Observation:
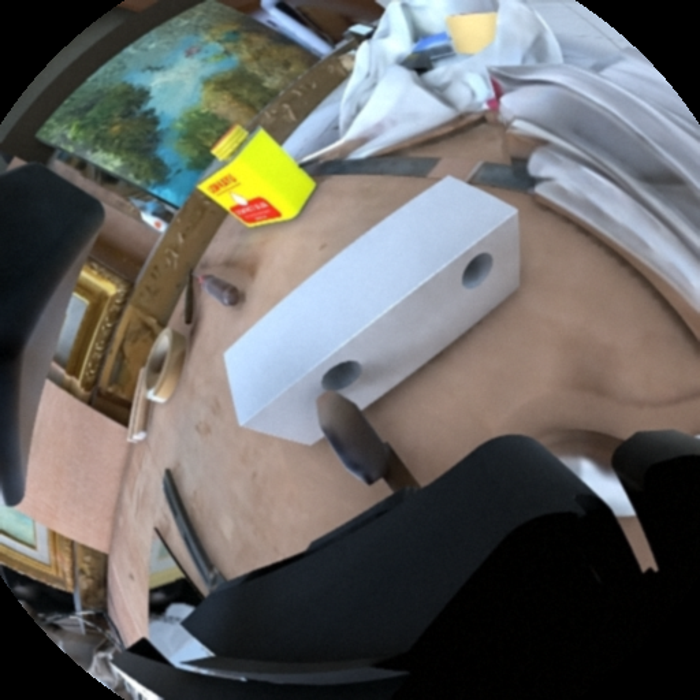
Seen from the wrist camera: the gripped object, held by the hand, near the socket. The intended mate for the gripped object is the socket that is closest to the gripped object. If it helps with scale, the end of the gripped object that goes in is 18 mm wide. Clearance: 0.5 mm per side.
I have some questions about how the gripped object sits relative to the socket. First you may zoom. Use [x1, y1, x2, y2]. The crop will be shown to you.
[240, 330, 440, 530]
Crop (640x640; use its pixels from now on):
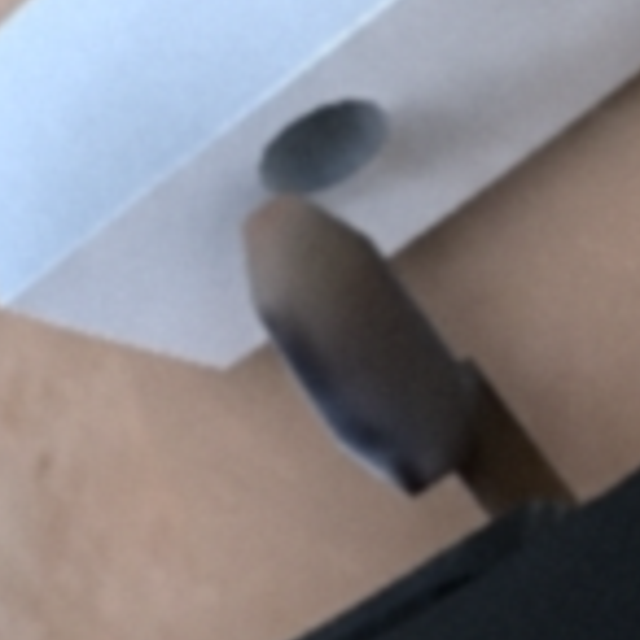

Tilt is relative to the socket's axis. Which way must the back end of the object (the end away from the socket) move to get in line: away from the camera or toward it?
Toward it

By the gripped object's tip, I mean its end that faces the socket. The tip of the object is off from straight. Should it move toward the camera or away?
away

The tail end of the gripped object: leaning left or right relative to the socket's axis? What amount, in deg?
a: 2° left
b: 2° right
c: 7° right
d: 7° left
c

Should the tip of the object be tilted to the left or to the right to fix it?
The tip should be tilted to the right.

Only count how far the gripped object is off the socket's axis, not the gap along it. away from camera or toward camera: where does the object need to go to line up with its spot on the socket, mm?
toward camera, 2.5 mm

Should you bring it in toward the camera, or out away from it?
In toward the camera
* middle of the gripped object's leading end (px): [269, 213]
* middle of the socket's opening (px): [325, 149]
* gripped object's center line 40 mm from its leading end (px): [447, 464]
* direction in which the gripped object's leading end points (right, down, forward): [-0.56, -0.72, 0.42]
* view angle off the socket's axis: 57°
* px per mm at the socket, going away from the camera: 4.1
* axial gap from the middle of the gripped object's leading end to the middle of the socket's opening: 3.4 mm
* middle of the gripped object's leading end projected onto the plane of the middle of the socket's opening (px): [260, 194]
